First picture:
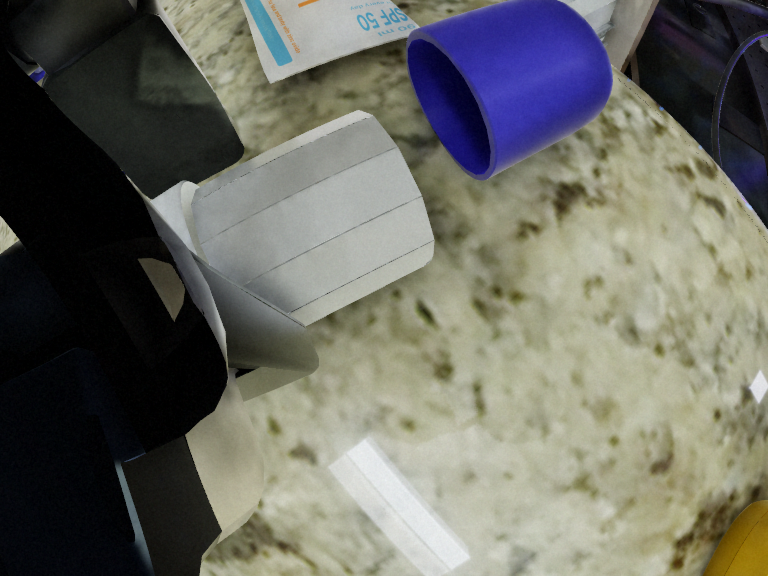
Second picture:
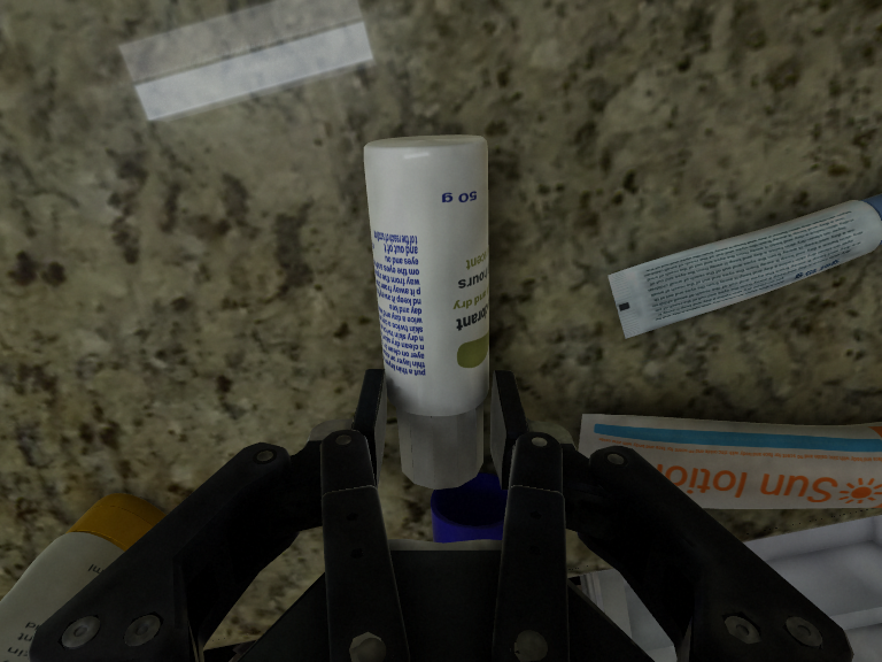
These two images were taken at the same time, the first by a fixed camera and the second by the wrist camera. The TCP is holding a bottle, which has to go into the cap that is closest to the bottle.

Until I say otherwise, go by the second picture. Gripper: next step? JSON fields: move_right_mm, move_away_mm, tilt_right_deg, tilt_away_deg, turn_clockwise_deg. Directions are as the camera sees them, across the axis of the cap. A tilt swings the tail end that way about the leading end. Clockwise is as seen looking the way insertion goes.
{"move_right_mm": 13.1, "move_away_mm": 3.0, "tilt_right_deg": 0, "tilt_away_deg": 7, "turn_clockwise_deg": 0}
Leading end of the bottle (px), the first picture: (392, 187)
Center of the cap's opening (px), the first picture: (446, 108)
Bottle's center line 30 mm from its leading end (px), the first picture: (251, 257)
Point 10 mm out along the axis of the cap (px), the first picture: (407, 126)
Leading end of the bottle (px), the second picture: (441, 459)
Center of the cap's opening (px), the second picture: (475, 497)
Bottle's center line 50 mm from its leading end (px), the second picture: (436, 346)
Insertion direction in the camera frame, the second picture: [0.03, 0.95, 0.32]
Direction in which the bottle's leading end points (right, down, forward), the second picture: [0.04, 0.90, 0.44]
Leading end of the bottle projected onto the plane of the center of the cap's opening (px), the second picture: (443, 503)
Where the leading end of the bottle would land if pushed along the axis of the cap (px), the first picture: (480, 142)
